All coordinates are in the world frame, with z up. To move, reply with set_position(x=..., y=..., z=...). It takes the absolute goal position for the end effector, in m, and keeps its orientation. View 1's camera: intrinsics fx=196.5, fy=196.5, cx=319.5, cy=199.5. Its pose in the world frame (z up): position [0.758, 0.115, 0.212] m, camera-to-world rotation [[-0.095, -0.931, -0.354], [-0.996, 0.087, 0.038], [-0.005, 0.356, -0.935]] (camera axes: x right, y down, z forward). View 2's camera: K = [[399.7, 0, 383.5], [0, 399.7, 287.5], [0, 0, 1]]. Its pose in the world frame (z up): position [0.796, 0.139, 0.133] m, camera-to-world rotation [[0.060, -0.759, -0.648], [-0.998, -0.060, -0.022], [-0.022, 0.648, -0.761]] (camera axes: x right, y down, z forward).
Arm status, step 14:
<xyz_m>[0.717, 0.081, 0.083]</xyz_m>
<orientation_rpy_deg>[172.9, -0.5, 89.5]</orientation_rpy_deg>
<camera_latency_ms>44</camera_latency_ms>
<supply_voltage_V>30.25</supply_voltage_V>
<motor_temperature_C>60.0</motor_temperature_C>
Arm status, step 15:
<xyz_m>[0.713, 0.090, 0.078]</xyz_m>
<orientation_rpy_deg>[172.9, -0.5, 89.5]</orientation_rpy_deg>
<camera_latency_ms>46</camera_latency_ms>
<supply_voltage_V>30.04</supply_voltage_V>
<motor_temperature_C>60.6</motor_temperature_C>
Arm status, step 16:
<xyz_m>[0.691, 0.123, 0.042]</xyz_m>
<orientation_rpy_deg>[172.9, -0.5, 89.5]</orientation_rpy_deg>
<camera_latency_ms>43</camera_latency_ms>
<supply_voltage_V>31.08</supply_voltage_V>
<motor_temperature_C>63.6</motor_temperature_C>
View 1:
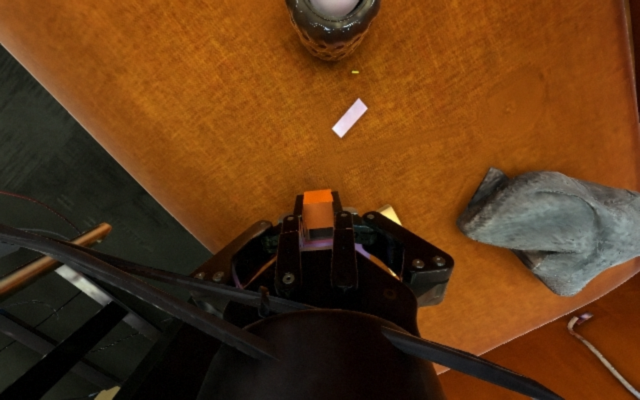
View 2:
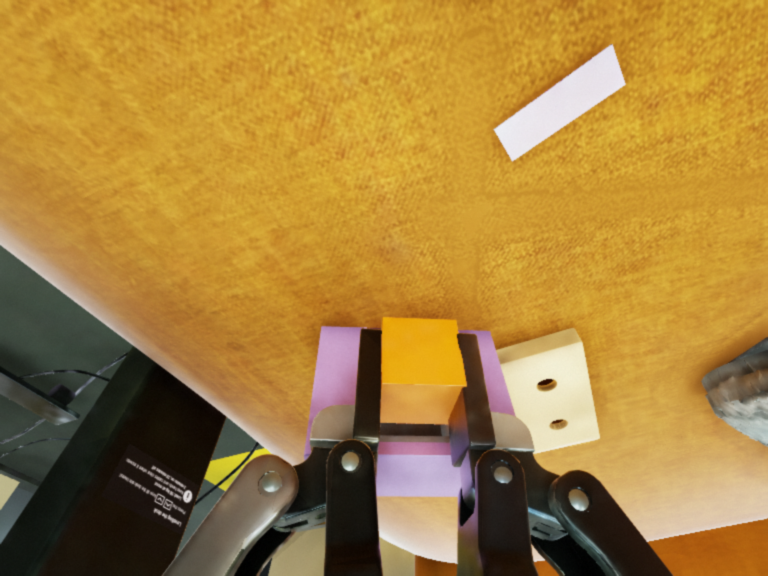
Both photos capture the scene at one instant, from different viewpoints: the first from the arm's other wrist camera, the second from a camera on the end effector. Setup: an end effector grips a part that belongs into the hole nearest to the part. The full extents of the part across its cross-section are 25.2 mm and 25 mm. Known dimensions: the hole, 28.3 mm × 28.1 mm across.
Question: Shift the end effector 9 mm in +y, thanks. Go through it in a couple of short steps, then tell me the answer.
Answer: Now at [0.691, 0.123, 0.042]
Move by [0.000, 0.009, 0.000]
x: 0.691 + 0.000 = 0.691
y: 0.123 + 0.009 = 0.132
z: 0.042 + 0.000 = 0.042
So: set_position(x=0.691, y=0.132, z=0.042)
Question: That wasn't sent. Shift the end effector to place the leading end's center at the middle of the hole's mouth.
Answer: set_position(x=0.678, y=0.123, z=0.038)
